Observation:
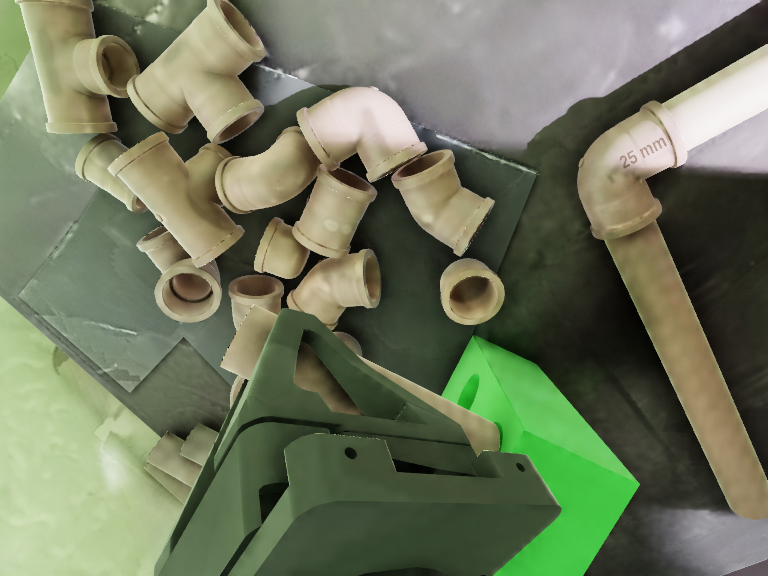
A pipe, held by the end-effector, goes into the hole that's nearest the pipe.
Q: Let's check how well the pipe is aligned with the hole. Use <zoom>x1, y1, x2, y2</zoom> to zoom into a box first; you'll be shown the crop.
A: <zoom>230, 276, 530, 576</zoom>
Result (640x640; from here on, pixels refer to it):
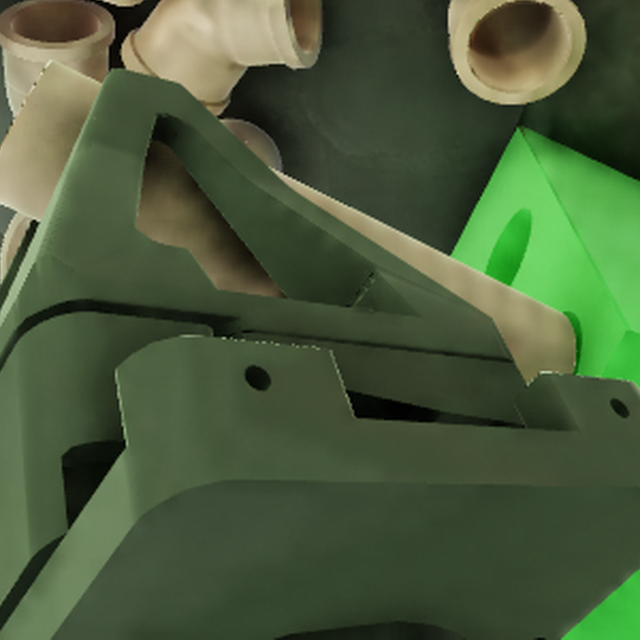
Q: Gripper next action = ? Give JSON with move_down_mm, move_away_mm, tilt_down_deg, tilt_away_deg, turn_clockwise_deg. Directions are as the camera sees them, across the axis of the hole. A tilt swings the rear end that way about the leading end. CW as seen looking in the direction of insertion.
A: {"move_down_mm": 0.5, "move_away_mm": 1.6, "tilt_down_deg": 1, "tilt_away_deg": 9, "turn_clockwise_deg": 0}
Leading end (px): (535, 376)
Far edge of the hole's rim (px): (521, 371)
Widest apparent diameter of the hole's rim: 155 px
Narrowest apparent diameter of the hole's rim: 54 px
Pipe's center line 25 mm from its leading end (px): (426, 323)
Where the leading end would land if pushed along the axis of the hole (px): (547, 381)
